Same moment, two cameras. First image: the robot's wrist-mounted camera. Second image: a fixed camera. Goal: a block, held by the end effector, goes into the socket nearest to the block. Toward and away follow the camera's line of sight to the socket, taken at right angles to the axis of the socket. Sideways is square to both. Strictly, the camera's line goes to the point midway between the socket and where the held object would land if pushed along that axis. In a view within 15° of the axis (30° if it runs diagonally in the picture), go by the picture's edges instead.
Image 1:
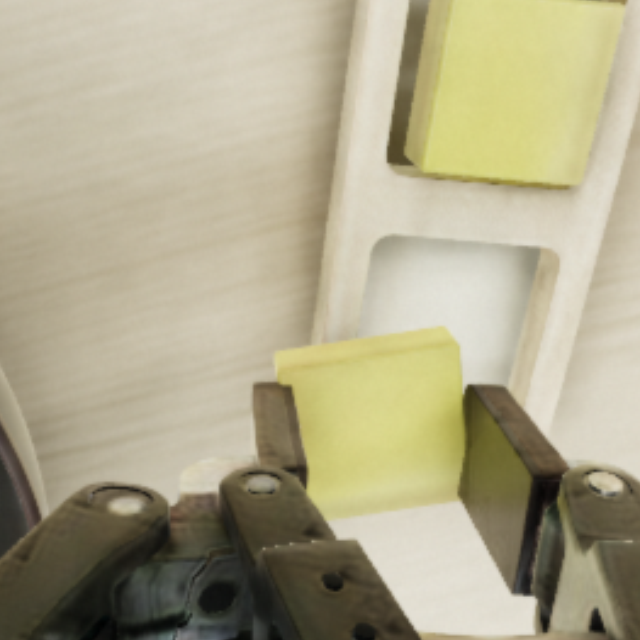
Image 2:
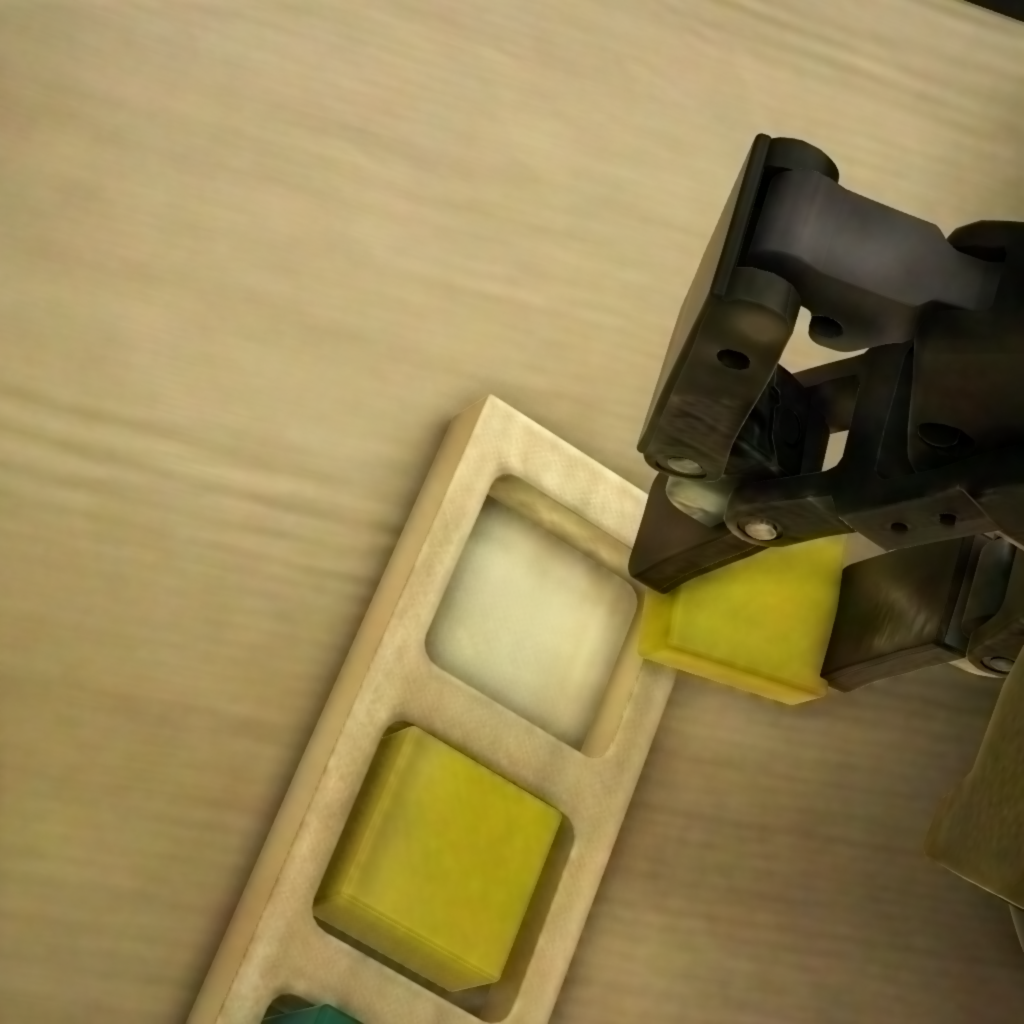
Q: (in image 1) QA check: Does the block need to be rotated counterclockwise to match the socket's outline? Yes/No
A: No
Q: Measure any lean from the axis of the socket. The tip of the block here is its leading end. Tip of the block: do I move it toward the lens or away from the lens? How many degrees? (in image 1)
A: Toward the lens, 2.0°
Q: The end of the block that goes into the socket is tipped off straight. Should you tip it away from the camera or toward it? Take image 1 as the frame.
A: toward
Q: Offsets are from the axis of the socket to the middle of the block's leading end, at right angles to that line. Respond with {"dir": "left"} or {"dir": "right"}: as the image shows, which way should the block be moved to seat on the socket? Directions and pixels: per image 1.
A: {"dir": "right"}
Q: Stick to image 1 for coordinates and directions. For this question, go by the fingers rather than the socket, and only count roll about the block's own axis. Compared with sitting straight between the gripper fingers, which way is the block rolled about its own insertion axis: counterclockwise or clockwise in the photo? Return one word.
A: counterclockwise
